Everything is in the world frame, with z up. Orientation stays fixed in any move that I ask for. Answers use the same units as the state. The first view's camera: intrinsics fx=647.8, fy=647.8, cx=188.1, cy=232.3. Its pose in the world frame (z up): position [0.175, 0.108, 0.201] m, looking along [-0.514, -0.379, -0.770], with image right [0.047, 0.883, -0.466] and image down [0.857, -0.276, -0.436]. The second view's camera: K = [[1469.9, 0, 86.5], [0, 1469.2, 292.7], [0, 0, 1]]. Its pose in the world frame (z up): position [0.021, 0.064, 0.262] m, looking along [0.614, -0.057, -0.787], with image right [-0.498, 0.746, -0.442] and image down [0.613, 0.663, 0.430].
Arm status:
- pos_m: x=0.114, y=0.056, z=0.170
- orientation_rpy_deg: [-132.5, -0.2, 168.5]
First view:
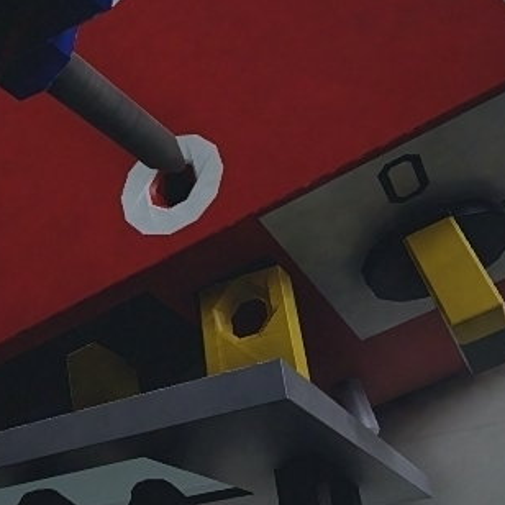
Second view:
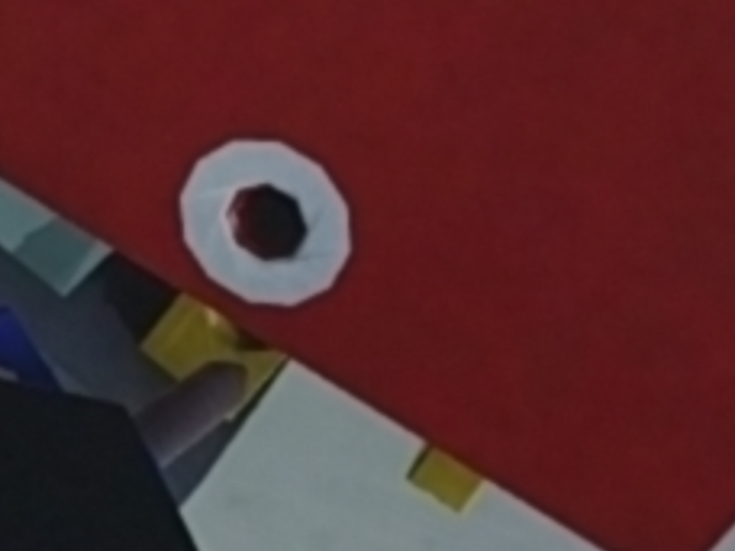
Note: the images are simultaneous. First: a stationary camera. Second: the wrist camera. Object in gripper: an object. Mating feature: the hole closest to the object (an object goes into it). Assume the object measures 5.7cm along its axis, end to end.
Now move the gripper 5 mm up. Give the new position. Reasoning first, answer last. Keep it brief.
Now at x=0.114, y=0.056, z=0.170
Move by x=0.000, y=0.000, z=0.005
x: 0.114 + 0.000 = 0.114
y: 0.056 + 0.000 = 0.056
z: 0.170 + 0.005 = 0.175
Answer: x=0.114, y=0.056, z=0.175
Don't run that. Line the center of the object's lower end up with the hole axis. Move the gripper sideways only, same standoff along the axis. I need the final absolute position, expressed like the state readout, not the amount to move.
x=0.106, y=0.047, z=0.170
